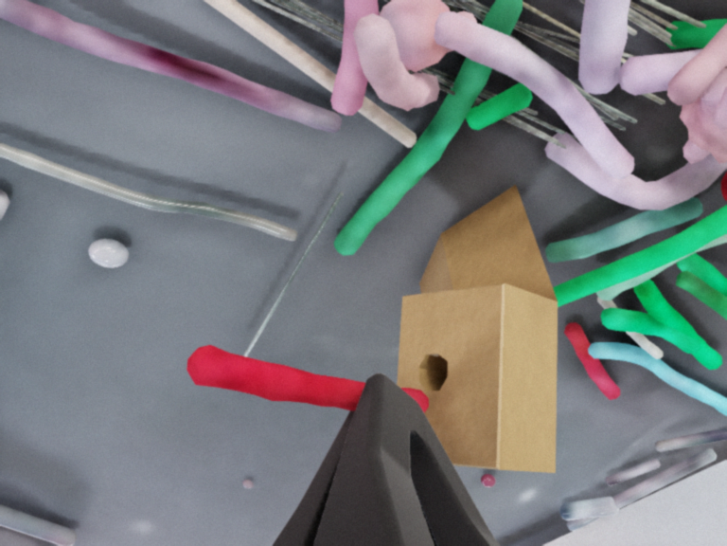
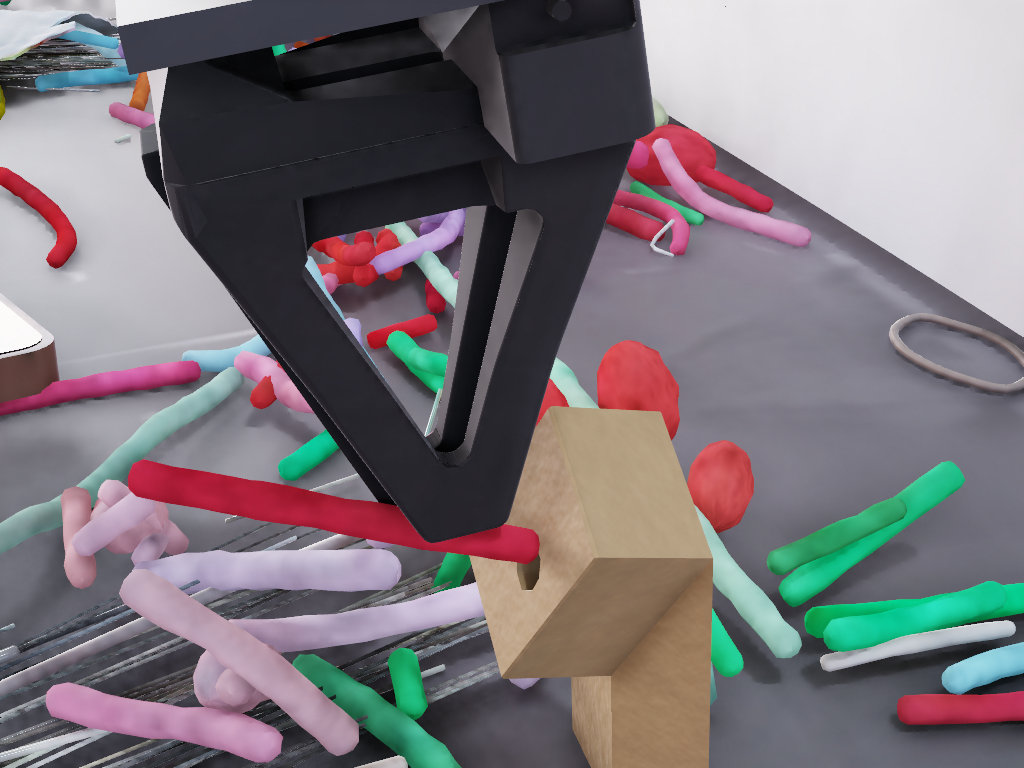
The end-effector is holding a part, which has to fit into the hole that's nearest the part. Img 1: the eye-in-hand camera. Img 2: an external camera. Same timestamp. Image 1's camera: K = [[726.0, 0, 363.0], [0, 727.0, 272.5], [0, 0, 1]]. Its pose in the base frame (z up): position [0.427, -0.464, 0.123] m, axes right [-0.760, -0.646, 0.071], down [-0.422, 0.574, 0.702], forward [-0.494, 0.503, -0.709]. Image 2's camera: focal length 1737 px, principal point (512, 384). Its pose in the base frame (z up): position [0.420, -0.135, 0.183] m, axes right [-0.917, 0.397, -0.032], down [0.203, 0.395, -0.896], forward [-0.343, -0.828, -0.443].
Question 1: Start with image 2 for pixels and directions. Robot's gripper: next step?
Tilt the part's tail end 9° toward the bottom of the picture and 6° nearer to the camera, pivoting on its leading end. Move the part 3 mm toward the bottom of the picture and 7 mm further from the camera. Then push it straight in.
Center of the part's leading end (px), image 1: (422, 403)
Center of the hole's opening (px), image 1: (433, 371)
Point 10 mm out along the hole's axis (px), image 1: (404, 366)
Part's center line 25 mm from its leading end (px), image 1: (360, 392)
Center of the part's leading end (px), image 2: (536, 548)
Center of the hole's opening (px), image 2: (527, 565)
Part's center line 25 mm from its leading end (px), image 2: (400, 523)
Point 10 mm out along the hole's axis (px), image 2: (476, 565)
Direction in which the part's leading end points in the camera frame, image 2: [0.92, 0.20, 0.34]
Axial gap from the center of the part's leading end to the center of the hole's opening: 2 mm
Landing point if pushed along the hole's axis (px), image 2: (546, 548)
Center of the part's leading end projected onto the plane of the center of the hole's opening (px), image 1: (427, 403)
